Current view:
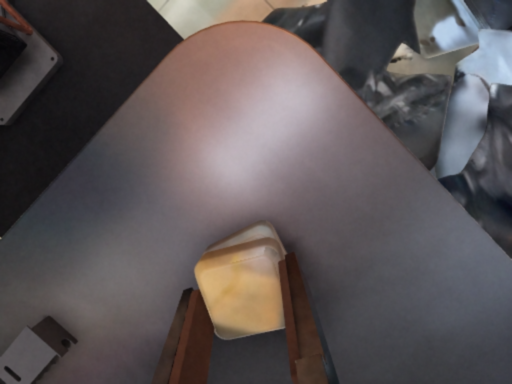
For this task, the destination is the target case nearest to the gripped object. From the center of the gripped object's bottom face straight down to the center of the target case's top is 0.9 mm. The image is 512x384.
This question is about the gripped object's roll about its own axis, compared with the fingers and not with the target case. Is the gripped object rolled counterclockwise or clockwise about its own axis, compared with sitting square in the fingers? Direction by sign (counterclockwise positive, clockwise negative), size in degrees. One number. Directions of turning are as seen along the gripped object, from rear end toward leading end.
-5

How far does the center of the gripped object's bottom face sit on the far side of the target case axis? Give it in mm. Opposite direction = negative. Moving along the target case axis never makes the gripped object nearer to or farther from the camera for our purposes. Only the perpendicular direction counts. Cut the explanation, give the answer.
1.7

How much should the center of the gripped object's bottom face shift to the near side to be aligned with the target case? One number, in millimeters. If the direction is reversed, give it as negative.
1.7

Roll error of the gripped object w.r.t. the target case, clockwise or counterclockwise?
Clockwise

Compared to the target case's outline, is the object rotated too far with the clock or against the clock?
with

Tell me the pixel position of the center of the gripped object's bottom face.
(248, 282)

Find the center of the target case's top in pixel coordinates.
(248, 277)

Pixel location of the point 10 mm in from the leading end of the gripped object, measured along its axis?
(245, 294)

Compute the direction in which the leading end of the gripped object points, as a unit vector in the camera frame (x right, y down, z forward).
[0.10, -0.16, 0.98]

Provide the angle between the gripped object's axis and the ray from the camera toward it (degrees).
26 degrees

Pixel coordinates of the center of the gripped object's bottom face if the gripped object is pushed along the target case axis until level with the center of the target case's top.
(248, 281)
